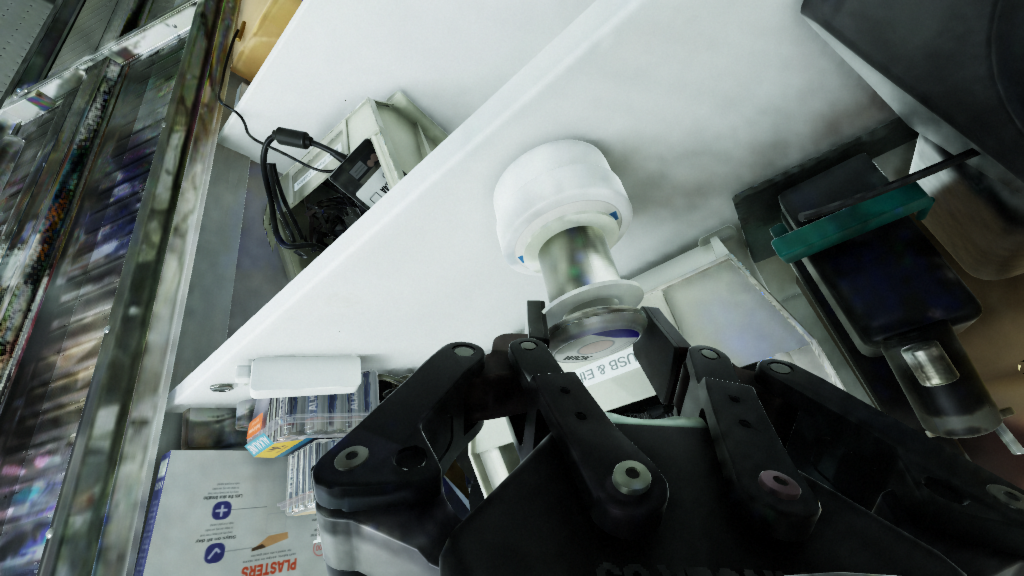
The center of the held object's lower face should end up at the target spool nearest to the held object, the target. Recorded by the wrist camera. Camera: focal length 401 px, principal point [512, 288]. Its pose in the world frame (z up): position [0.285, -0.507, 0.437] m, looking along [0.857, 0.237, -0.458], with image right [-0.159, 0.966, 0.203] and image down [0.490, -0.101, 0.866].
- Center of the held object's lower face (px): [587, 321]
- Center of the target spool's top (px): [591, 312]
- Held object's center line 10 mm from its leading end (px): [594, 344]
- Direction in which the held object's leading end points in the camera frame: [-0.20, -0.87, 0.46]

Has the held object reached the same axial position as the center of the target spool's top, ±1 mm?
Yes
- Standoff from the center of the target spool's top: 0.8 mm
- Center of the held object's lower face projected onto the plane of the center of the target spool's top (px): [587, 319]

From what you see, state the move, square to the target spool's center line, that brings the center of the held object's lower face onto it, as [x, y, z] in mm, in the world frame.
[-6.4, -0.4, 0.0]

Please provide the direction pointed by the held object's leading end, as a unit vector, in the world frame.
[0.00, 0.00, -1.00]

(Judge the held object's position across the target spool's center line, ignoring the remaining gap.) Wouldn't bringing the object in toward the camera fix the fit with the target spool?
Yes

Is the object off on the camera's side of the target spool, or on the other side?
the other side

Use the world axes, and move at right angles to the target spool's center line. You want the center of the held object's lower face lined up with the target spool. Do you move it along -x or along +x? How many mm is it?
-x, 6.4 mm

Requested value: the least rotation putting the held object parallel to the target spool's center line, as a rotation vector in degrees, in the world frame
[0, 0, 0]
